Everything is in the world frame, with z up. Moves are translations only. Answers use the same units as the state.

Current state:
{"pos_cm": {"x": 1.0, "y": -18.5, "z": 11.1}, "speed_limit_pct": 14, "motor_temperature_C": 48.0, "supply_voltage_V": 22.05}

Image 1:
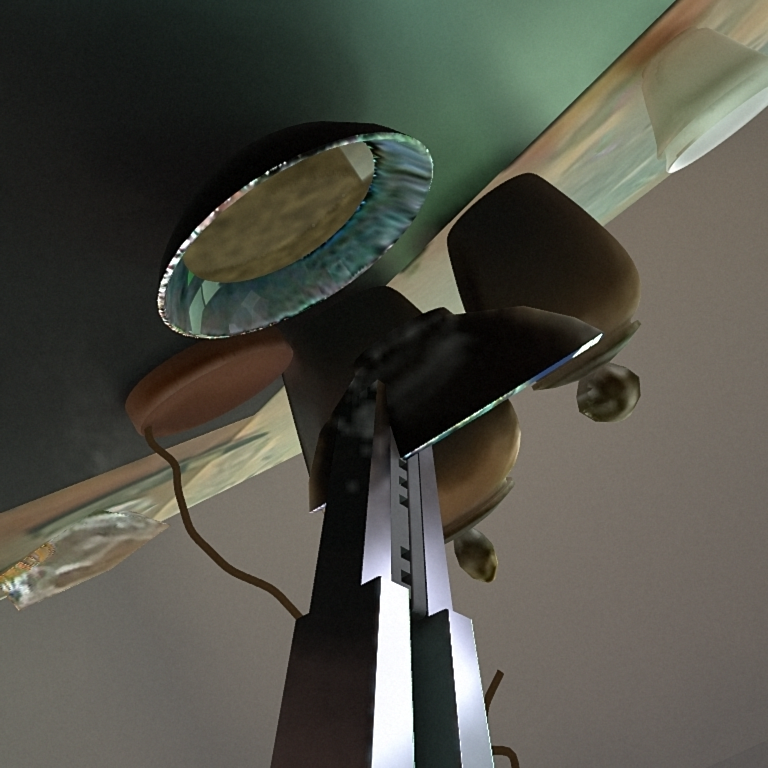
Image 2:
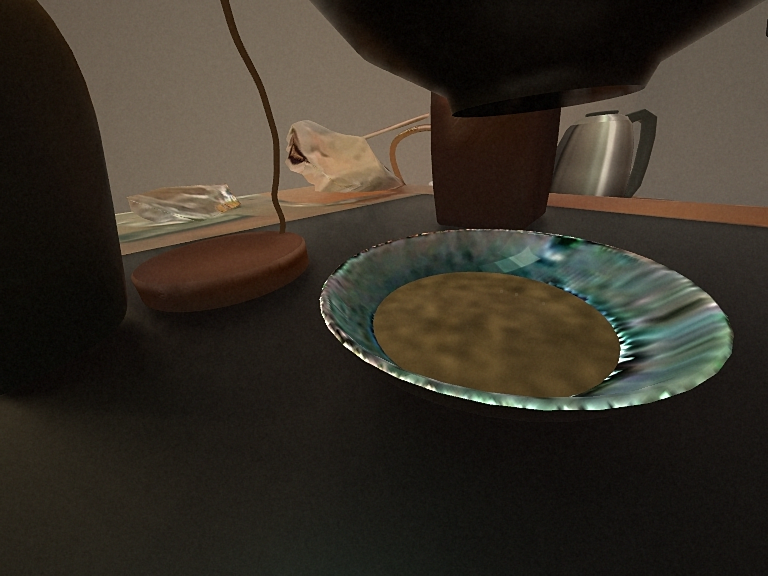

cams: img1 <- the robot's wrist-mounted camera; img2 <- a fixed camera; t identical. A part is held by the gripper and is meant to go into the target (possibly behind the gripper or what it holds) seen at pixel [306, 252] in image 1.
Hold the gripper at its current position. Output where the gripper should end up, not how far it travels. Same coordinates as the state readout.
{"x": 1.0, "y": -18.5, "z": 11.1}
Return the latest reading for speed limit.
14%
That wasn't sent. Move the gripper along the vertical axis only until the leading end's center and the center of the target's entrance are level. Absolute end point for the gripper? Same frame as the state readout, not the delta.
{"x": 1.0, "y": -18.5, "z": 7.5}
